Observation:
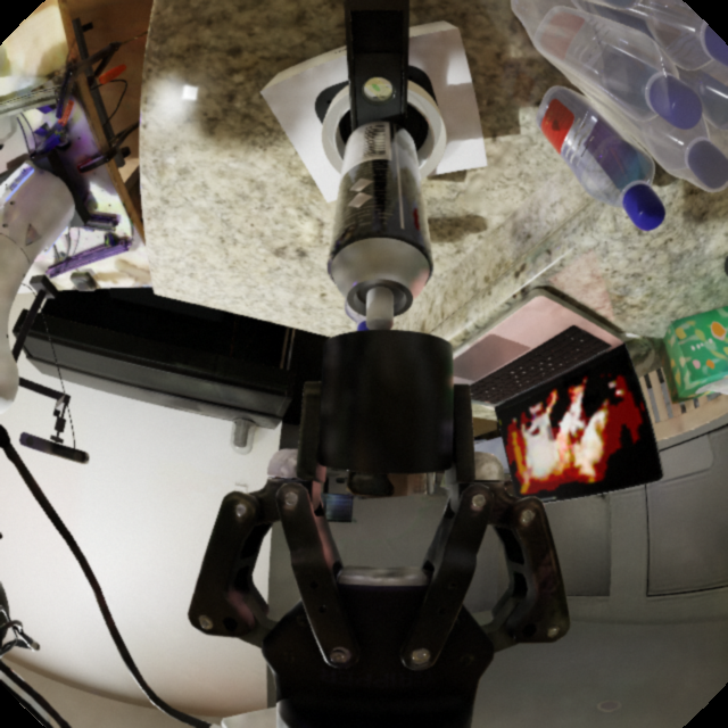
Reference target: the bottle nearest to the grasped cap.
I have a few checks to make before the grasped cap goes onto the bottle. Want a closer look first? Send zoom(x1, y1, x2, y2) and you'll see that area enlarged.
zoom(280, 270, 470, 460)
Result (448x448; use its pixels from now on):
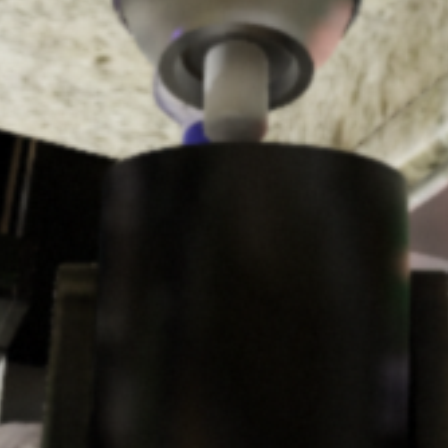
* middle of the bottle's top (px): (235, 134)
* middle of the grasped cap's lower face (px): (255, 186)
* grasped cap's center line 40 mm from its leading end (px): (249, 425)
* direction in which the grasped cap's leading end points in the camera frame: [0.04, -0.98, 0.20]
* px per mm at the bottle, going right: 5.5
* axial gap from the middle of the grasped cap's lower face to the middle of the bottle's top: 13.0 mm
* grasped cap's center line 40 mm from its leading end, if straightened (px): (253, 420)
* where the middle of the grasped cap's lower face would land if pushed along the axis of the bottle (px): (256, 122)
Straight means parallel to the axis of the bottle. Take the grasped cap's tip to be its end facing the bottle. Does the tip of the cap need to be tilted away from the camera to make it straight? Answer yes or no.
yes
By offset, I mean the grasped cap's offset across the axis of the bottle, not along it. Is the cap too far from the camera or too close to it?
Too close to the camera, by 3.9 mm.
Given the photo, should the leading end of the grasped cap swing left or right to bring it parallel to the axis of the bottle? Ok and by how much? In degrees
left, 1°
